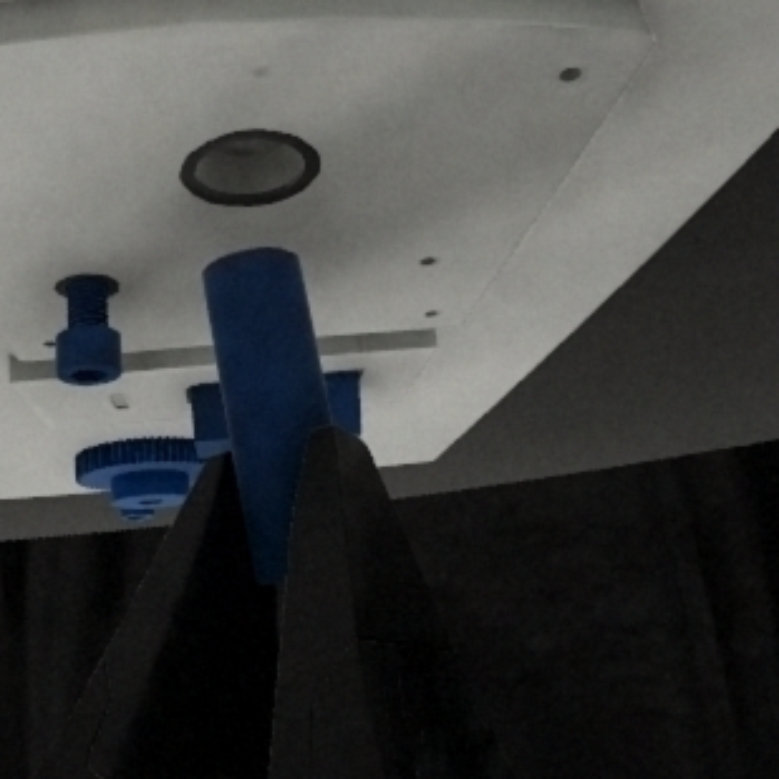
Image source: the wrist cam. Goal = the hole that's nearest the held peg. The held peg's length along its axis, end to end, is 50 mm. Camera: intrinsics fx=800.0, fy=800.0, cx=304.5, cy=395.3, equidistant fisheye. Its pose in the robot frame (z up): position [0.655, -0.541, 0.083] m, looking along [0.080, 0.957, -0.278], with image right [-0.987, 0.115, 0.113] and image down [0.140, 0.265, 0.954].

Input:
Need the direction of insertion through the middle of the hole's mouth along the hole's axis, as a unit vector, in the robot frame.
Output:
[0.00, 0.00, -1.00]
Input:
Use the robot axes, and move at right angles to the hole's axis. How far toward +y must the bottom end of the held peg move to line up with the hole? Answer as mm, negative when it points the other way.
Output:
-10
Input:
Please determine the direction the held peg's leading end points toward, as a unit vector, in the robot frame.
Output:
[0.06, -0.12, -0.99]
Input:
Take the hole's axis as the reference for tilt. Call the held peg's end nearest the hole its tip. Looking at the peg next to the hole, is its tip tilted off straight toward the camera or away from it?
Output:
Its tip is tilted off toward the camera.
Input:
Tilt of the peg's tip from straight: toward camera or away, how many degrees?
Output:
Toward, 6°
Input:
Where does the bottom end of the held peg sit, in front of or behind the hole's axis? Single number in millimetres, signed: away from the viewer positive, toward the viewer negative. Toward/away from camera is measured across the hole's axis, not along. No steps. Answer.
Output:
10
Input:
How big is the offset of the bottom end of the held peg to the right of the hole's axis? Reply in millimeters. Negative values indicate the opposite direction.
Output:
-1
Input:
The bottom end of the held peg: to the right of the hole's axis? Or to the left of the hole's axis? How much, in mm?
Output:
1 mm left
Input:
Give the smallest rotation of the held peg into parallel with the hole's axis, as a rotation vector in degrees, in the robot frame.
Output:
[7, 3, 0]
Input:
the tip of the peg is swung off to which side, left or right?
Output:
left
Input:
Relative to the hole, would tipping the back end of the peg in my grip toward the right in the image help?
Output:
No
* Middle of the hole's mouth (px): (250, 170)
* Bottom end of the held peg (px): (250, 265)
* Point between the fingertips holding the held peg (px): (290, 442)
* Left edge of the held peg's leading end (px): (201, 273)
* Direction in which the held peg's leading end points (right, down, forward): [-0.18, -0.97, 0.17]
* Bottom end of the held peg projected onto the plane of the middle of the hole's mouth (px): (244, 204)
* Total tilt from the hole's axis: 8°
